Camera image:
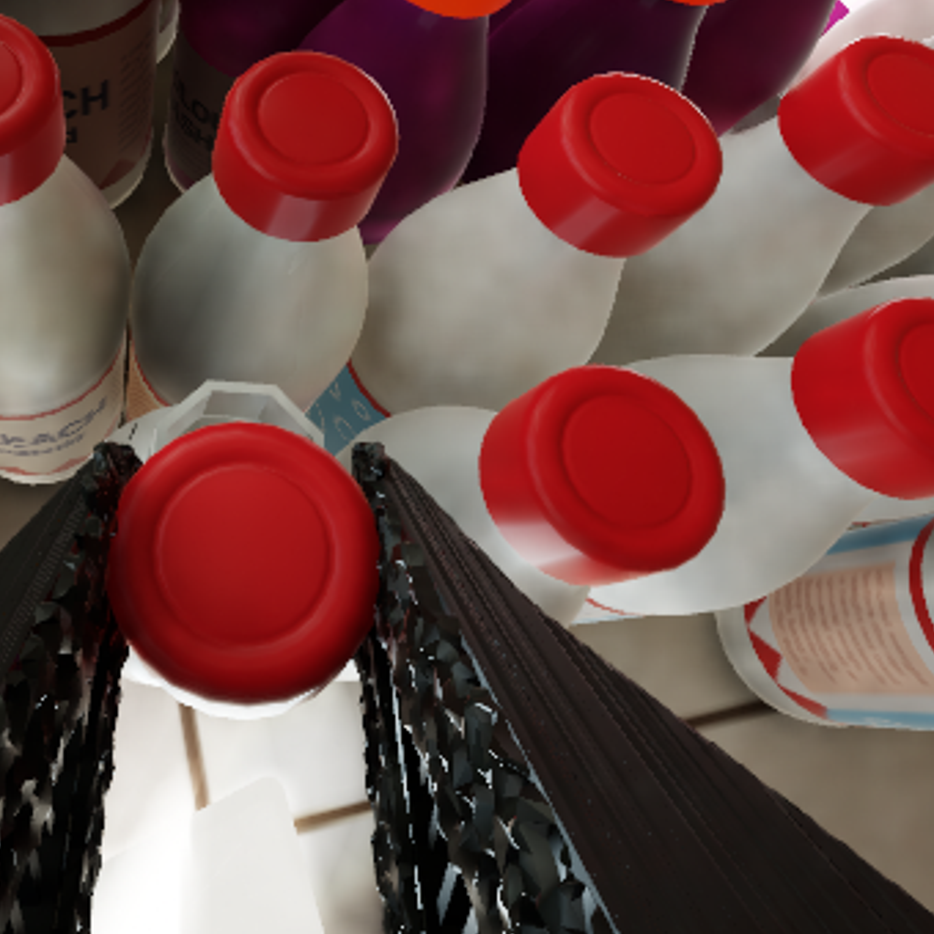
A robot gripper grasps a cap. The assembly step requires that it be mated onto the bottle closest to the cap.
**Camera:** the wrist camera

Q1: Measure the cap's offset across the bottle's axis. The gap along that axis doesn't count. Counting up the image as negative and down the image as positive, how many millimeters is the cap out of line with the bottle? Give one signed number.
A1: +14.5 mm
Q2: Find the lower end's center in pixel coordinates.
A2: (242,577)
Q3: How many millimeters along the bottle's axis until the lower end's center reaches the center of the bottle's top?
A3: 5.5 mm
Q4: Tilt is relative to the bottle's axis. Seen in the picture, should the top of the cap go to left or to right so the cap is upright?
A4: right
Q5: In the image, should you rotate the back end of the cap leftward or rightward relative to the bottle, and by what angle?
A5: Rightward, 8°
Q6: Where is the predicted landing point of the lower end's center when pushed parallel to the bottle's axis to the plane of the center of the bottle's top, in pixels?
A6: (235,582)
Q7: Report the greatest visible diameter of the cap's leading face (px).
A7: 265
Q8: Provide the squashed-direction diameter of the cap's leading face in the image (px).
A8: 253
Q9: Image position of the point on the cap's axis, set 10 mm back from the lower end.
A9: (242,557)
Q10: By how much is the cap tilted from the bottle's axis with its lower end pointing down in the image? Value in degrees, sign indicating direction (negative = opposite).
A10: 5
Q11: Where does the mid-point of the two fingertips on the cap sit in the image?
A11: (243,486)
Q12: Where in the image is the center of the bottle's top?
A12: (240,464)
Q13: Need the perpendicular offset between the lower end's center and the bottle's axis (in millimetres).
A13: 14.5
